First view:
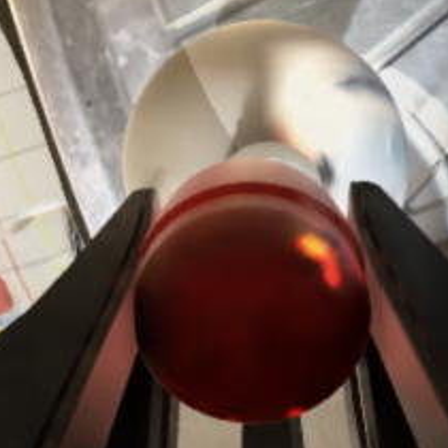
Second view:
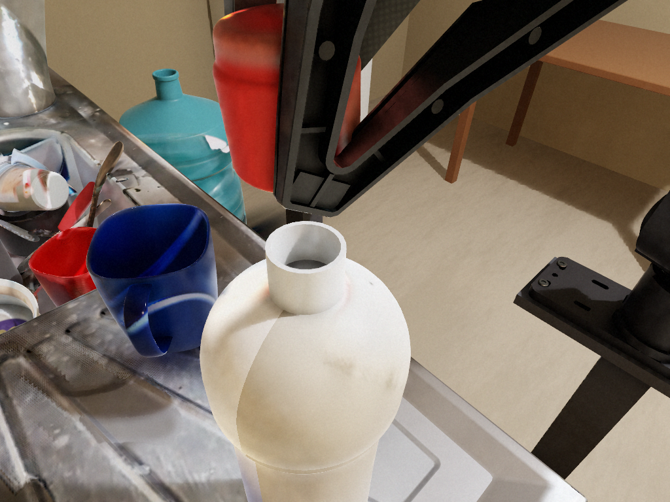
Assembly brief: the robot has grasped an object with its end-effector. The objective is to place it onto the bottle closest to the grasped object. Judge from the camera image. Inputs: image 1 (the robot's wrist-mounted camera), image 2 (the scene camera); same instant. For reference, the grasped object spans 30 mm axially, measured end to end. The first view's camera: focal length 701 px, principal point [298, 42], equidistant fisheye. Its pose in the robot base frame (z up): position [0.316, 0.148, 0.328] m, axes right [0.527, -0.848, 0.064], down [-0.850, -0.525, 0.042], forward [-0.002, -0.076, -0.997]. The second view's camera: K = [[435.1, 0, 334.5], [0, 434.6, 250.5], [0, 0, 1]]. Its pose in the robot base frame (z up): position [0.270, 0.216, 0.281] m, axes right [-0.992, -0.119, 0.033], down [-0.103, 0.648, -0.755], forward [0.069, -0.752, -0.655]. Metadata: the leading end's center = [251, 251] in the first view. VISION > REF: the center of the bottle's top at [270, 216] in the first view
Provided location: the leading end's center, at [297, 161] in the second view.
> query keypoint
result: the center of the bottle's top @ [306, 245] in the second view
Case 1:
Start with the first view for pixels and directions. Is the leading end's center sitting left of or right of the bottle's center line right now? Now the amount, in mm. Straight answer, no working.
Left, 3 mm
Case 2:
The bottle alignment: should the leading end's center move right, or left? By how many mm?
Right, 3 mm
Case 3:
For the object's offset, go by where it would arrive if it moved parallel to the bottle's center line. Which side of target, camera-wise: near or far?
Near.
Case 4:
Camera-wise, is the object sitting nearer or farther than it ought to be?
nearer
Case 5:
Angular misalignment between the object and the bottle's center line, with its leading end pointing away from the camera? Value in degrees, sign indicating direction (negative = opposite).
4.1
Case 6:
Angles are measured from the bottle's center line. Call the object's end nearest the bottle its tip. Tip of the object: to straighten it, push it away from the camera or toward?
Toward
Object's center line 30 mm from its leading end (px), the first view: [252, 327]
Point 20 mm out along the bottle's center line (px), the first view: [274, 252]
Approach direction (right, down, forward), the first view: [-0.06, -0.04, 1.00]
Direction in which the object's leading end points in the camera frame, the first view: [-0.07, 0.03, 1.00]
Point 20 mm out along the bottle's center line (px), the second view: [305, 183]
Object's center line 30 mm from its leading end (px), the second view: [281, 14]
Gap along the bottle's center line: 28 mm
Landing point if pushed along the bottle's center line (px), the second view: [299, 255]
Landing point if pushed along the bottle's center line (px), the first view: [252, 200]
